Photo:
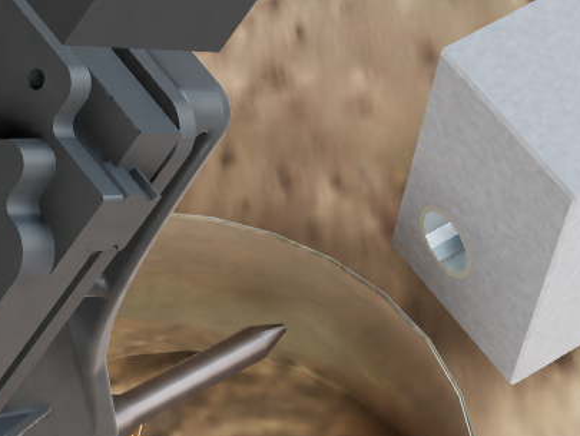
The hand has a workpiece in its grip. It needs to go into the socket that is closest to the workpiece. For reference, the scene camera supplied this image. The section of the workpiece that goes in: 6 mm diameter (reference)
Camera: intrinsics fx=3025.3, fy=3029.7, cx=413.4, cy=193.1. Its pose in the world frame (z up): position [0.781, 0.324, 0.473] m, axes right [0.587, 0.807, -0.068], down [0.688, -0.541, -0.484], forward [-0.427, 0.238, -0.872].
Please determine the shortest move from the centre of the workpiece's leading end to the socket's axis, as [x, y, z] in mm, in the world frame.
[4.7, 2.0, 7.5]
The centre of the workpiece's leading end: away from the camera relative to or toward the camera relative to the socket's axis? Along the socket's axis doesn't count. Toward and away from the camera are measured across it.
Away
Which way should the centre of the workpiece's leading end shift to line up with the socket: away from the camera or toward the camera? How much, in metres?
Toward, 0.009 m
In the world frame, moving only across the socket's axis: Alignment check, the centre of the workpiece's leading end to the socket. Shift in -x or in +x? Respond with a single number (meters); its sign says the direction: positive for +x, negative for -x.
+0.005
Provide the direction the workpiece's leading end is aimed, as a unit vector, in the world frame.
[-0.02, 0.97, -0.26]
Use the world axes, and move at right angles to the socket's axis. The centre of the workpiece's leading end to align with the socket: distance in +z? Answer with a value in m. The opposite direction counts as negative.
+0.008
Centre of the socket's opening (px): (445, 242)
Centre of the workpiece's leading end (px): (283, 327)
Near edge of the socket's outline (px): (458, 234)
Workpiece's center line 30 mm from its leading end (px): (130, 409)
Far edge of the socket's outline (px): (431, 249)
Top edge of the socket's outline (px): (428, 212)
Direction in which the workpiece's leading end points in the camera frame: [0.78, -0.41, 0.46]
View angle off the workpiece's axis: 66 deg
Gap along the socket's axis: 0.029 m
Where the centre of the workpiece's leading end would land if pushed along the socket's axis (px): (421, 250)
